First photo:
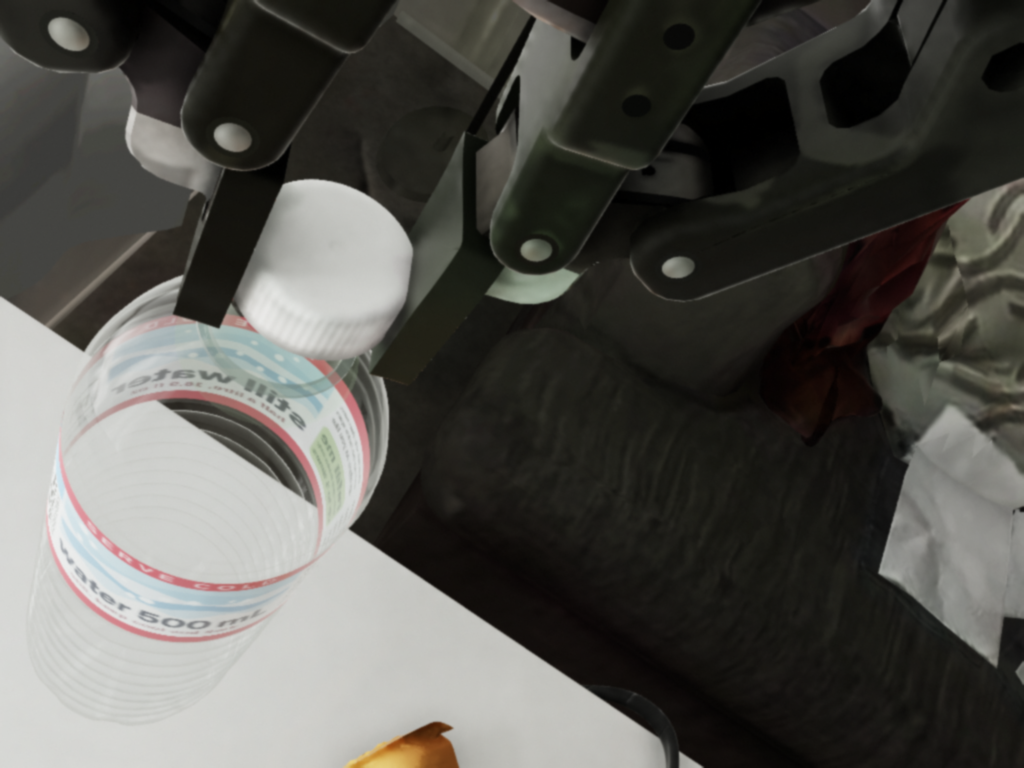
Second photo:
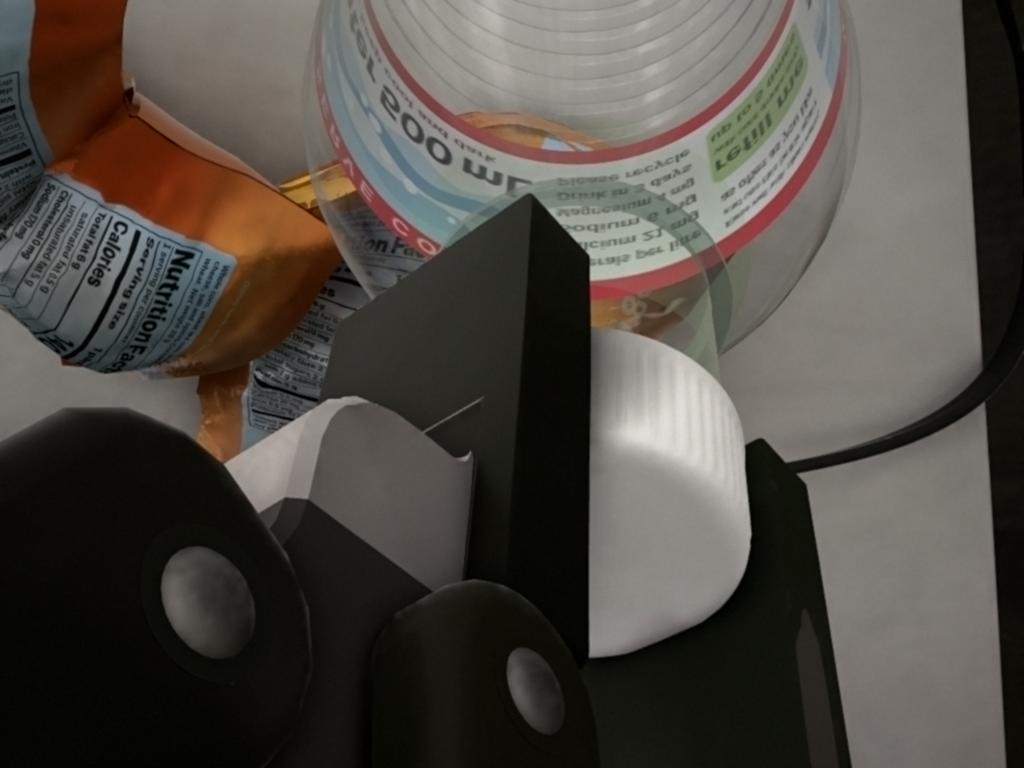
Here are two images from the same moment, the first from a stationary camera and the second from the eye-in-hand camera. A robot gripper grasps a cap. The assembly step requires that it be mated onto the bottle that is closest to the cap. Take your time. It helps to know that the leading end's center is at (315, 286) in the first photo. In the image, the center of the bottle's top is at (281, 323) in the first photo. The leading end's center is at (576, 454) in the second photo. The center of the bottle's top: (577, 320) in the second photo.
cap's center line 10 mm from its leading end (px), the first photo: (334, 250)
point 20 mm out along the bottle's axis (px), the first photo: (314, 254)
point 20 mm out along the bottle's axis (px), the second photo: (579, 475)
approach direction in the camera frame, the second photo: [0.04, -0.65, 0.76]
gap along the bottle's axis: 14.7 mm
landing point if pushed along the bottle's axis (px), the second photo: (575, 343)
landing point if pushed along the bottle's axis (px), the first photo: (291, 335)
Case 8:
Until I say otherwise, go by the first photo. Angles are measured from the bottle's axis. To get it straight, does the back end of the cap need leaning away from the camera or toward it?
Away from the camera
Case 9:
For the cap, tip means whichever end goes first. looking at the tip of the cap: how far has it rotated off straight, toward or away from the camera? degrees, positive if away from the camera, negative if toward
+2°
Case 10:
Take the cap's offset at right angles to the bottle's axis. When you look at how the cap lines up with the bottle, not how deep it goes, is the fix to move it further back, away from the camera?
Yes
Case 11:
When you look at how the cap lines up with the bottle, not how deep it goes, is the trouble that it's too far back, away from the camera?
No
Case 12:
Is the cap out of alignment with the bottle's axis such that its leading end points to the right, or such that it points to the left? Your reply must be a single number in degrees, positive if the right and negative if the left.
-1
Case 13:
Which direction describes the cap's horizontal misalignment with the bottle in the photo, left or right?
Right
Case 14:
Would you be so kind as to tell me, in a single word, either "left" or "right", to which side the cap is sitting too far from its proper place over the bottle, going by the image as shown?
right
